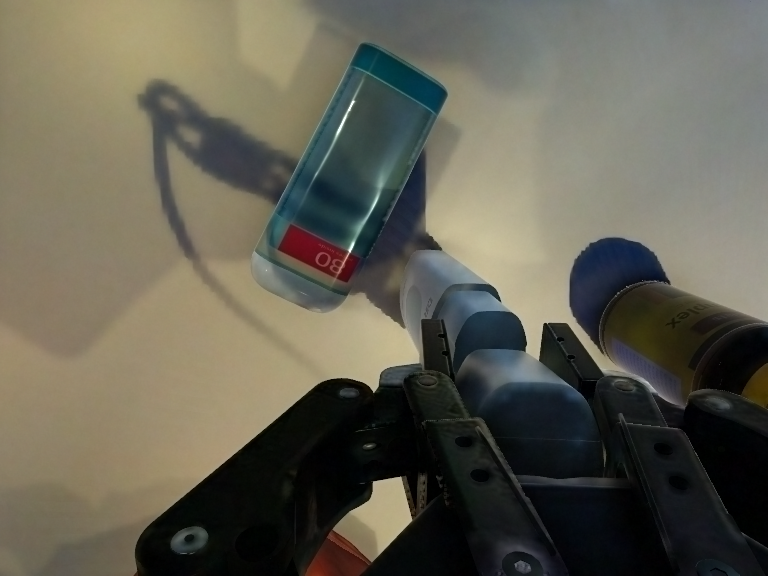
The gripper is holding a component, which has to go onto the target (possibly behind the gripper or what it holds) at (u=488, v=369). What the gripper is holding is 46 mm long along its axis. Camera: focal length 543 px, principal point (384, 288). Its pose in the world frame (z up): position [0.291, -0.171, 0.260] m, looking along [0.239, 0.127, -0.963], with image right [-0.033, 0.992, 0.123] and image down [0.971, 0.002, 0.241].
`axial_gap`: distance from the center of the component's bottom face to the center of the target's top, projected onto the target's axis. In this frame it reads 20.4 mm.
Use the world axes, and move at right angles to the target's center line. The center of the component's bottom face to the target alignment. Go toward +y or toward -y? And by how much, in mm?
+y, 3.5 mm
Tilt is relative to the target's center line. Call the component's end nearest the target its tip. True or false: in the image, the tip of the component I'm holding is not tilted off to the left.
True
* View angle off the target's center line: 29°
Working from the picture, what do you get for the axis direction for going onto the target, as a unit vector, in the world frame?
[0.00, 0.00, -1.00]
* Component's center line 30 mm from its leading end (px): (519, 463)
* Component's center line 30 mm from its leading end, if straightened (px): (536, 486)
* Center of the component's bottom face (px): (496, 425)
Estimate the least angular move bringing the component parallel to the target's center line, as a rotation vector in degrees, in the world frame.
[-9, 11, 0]
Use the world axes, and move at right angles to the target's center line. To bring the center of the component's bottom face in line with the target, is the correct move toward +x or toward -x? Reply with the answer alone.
-x
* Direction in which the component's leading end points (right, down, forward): [0.03, -0.05, 1.00]
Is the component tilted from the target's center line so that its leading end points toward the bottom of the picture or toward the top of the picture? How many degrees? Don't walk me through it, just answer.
Down, 11°
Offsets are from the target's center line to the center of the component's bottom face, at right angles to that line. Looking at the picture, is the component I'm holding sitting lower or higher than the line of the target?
lower
